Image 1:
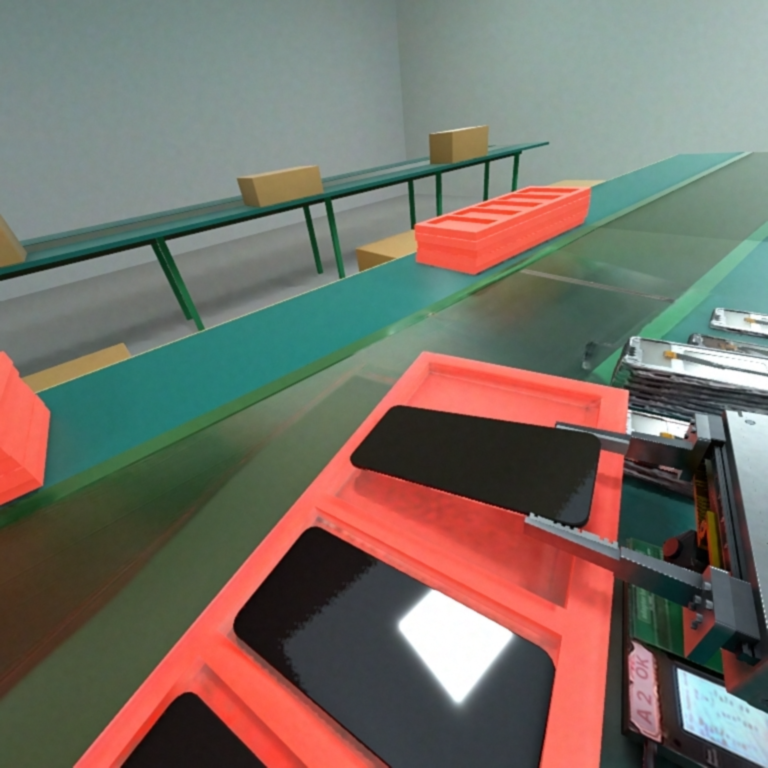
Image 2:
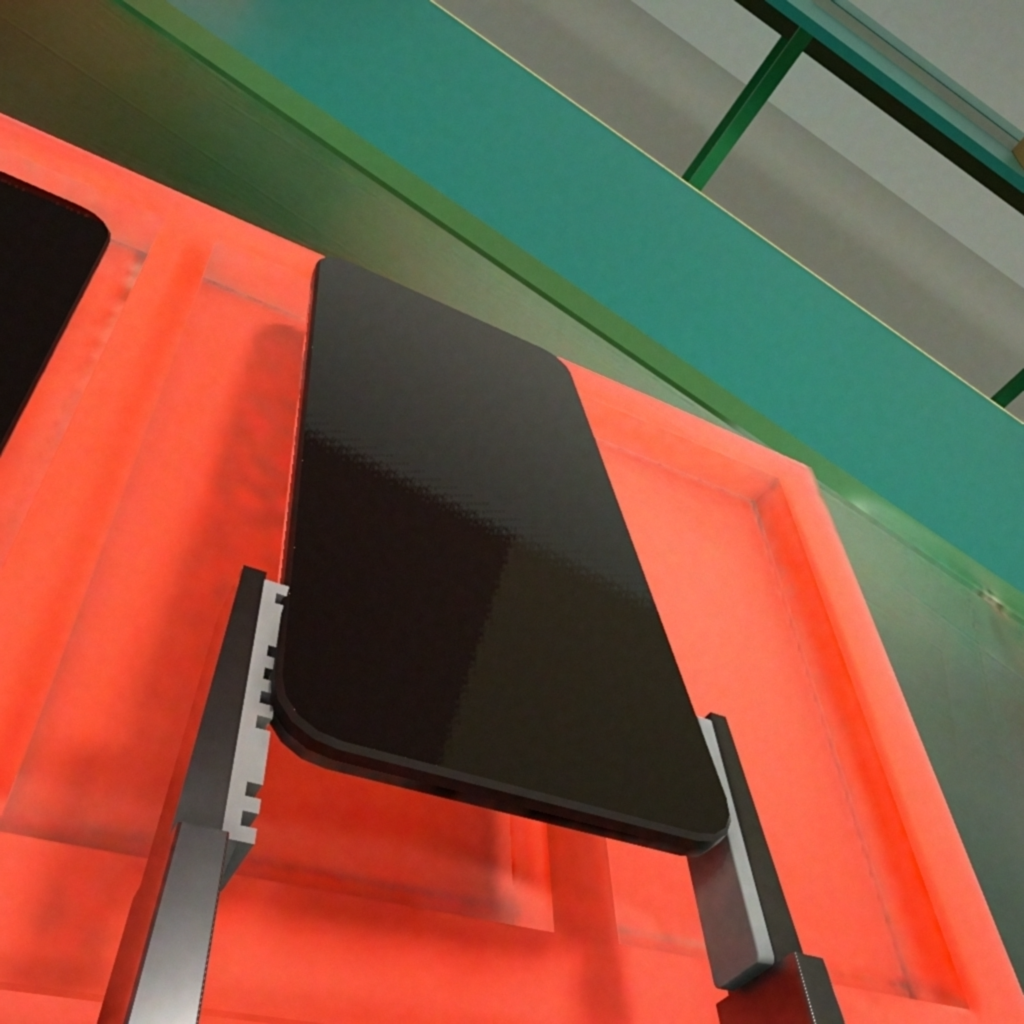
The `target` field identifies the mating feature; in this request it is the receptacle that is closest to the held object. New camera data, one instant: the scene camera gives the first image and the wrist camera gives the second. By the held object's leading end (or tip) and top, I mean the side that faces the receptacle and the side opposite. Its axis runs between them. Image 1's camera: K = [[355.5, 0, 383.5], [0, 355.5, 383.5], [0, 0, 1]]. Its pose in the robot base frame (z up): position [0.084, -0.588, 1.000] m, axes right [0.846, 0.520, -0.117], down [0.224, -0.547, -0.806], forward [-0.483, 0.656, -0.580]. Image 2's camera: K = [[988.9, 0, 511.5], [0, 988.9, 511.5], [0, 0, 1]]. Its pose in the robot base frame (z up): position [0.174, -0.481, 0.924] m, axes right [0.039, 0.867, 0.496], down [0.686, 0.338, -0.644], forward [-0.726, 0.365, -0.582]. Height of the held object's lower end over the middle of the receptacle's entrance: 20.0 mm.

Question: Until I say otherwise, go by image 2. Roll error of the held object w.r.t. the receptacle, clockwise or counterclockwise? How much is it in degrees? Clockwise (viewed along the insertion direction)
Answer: 0°

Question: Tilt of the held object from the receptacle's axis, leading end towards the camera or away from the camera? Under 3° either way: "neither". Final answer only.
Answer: towards

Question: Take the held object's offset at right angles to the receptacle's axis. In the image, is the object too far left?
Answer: No

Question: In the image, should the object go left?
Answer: Yes

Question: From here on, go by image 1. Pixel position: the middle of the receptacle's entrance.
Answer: x=450, y=489

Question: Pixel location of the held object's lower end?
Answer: x=464, y=455

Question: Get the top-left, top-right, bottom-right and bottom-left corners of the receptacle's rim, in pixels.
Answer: x=384, y=419, x=589, y=486, x=565, y=610, x=322, y=492

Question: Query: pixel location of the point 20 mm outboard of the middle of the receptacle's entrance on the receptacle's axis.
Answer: x=450, y=471

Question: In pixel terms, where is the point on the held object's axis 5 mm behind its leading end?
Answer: x=463, y=450

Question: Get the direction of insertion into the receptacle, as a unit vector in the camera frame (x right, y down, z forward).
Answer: [0.12, 0.81, 0.58]

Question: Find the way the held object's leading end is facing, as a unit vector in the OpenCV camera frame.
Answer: [0.25, 0.83, 0.50]

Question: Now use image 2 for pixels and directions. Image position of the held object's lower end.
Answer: x=463, y=494

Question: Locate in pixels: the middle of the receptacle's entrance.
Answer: x=347, y=515

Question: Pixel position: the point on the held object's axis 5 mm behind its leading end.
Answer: x=474, y=476

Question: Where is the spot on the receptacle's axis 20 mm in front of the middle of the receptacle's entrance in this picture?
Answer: x=385, y=453

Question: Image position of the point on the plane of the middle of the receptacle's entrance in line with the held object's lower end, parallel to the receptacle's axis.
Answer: x=421, y=552

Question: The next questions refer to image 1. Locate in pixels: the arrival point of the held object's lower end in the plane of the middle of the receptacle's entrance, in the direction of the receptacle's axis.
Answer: x=463, y=473

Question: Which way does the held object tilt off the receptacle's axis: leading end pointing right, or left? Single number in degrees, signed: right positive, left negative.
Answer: 9

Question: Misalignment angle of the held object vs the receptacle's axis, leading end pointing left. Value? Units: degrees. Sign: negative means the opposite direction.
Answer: -9
